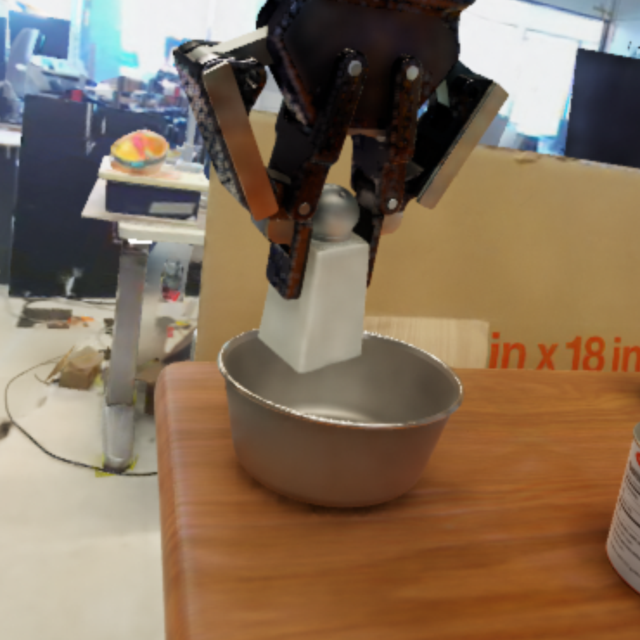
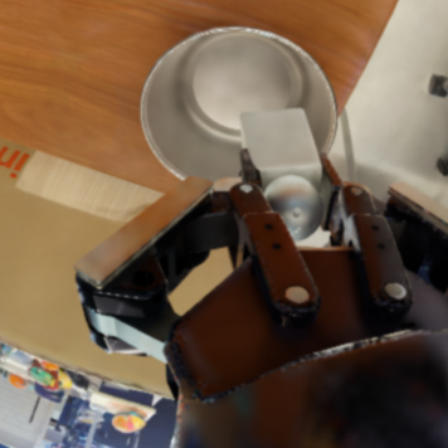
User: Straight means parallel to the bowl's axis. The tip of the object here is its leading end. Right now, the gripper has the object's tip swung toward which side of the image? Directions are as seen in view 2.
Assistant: Left
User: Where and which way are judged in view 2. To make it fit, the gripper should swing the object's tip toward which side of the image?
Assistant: Right
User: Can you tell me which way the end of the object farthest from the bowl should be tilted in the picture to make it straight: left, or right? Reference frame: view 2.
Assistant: Left
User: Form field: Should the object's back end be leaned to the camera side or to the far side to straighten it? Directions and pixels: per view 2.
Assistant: The back end should be leaned 9° to the far side.
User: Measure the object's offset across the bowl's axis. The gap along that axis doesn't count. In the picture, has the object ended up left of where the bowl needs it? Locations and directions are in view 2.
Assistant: No
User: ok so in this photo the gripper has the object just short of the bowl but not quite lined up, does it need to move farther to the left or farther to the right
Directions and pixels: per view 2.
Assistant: farther to the left
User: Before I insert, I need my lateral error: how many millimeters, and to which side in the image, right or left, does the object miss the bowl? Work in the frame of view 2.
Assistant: 21 mm, right
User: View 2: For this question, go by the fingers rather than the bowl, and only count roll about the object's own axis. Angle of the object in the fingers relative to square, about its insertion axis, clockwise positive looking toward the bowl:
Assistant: -8°
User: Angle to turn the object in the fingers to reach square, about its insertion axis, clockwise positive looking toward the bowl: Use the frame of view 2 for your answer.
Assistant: +8°
